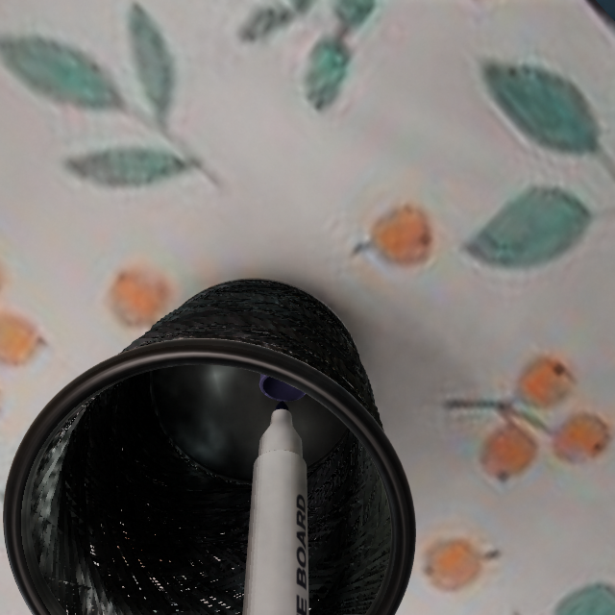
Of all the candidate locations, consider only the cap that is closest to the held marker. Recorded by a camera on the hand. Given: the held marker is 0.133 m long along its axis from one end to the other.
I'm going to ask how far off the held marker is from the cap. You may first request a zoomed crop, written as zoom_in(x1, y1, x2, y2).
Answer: zoom_in(220, 330, 370, 480)
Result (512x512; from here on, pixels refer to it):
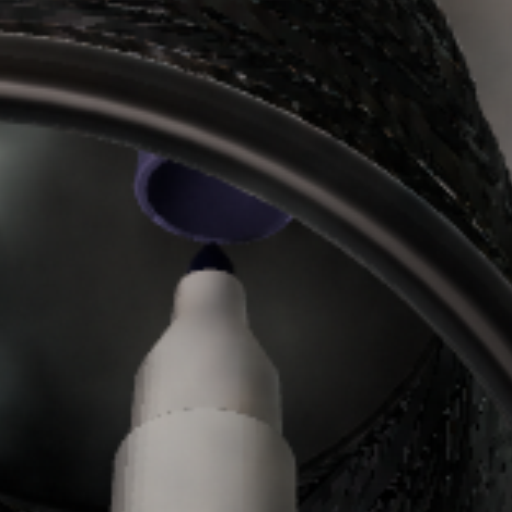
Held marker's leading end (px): x=211, y=247
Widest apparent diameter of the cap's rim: 141 px
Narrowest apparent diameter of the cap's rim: 86 px
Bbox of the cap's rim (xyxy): [146, 151, 286, 238]
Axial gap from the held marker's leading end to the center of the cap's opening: 3.6 mm
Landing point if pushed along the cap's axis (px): x=215, y=217
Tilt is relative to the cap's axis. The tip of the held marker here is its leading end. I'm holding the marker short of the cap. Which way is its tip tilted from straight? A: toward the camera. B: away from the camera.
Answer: B
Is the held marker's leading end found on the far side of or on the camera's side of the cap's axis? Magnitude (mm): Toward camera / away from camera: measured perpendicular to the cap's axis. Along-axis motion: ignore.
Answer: Far side, 3.4 mm
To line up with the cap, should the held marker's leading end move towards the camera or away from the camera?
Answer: Towards
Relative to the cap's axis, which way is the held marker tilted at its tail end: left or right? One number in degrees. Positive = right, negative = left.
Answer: 4.3
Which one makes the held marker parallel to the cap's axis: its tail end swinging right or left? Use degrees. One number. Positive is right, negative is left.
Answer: -4.3
